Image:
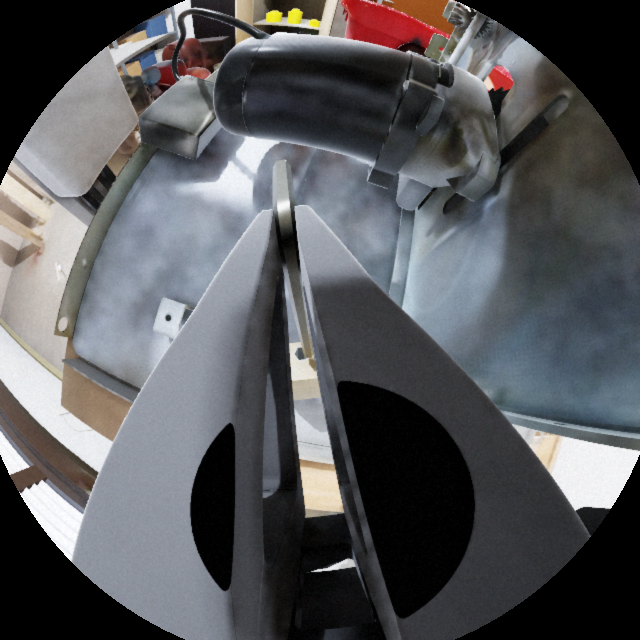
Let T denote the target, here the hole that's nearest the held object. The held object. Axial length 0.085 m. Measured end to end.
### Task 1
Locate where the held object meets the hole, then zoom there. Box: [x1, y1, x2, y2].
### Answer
[260, 300, 360, 400]
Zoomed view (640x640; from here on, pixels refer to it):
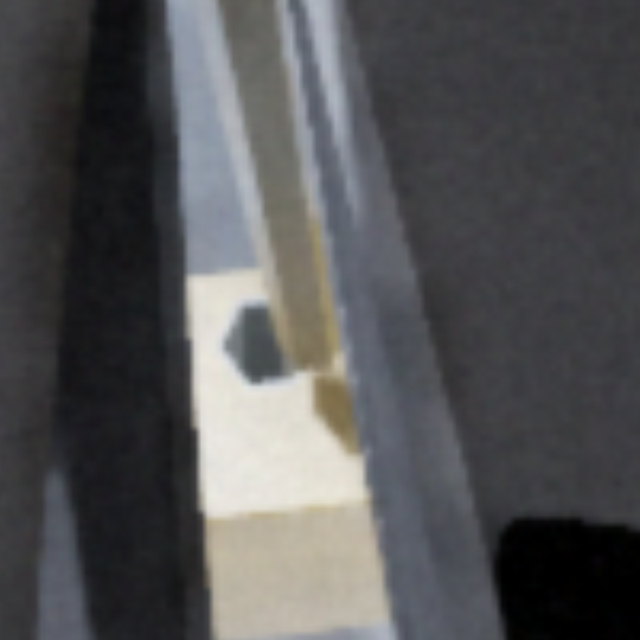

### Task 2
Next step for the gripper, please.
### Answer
Swing the held object's back end 5° to the right and 3° further from the camera, pivoting on its leading end. Shift the held object 3.7 mm to the left and 3.1 mm further from the camera. Then push it straight in.

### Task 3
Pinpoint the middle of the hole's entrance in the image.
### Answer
(266, 341)

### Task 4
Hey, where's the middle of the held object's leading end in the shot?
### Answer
(311, 341)

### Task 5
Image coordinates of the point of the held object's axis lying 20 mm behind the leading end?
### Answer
(292, 238)

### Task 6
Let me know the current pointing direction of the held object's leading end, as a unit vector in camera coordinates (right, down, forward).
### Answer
[0.02, 0.47, 0.88]

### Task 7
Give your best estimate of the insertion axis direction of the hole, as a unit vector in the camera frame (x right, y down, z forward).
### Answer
[-0.06, 0.52, 0.85]

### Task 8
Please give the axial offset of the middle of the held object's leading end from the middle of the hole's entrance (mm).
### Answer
7.2

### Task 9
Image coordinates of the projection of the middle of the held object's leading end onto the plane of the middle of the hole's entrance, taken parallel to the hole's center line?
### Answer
(310, 376)
